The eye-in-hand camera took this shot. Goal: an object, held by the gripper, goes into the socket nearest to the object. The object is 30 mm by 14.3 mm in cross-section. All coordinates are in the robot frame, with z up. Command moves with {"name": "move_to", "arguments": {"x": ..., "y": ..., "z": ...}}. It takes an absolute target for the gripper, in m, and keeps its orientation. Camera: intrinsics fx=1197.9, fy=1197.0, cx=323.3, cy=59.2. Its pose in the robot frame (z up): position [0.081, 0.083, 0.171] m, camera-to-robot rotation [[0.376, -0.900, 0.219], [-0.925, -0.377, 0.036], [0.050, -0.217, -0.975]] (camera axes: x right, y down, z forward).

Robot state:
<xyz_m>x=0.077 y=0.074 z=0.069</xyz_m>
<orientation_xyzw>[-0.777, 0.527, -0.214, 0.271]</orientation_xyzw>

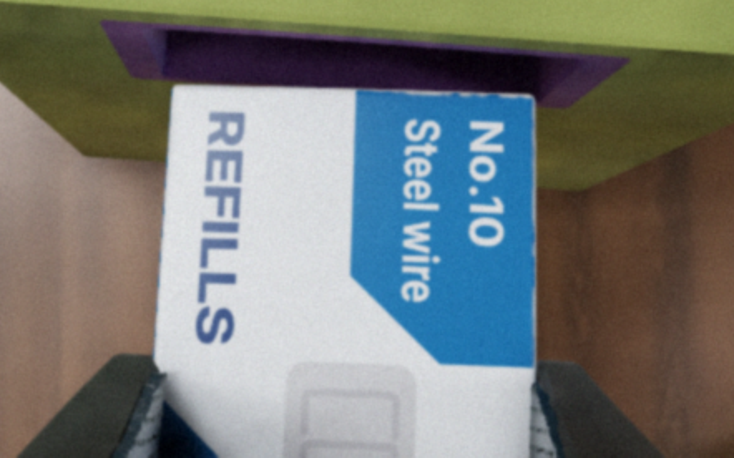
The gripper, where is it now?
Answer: x=0.077 y=0.074 z=0.069
